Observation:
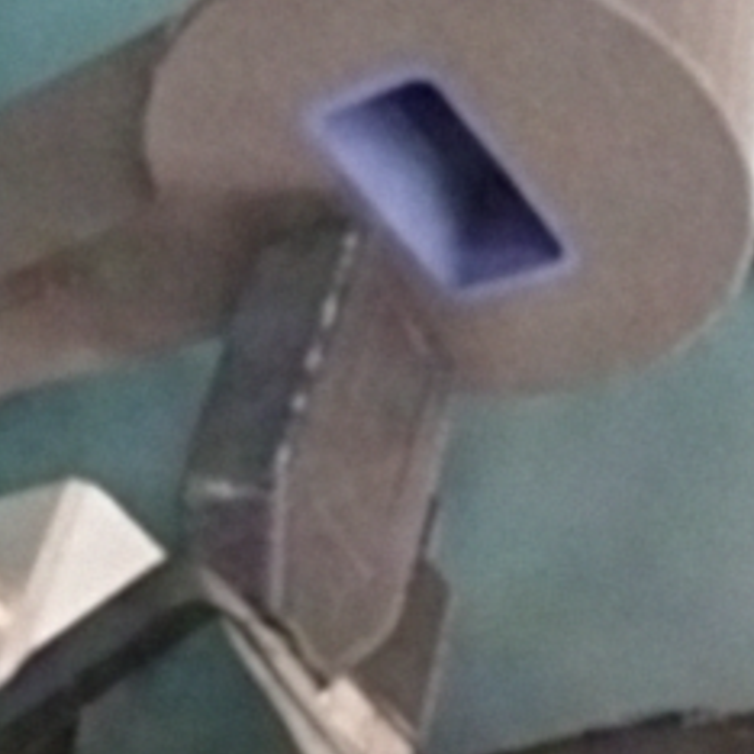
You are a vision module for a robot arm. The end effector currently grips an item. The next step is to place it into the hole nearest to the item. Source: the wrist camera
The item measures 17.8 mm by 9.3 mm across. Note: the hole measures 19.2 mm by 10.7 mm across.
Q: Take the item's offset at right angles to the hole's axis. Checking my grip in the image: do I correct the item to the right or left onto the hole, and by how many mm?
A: Right, 3 mm
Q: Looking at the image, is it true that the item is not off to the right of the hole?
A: Yes
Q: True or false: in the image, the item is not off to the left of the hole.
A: False
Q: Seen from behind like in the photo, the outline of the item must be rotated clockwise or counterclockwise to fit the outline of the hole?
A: counterclockwise
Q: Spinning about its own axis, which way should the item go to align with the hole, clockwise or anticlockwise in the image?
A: It should go anticlockwise.
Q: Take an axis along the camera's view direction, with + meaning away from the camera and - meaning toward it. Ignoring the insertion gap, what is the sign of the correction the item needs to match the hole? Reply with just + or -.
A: -
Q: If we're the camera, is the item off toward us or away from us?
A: away from us
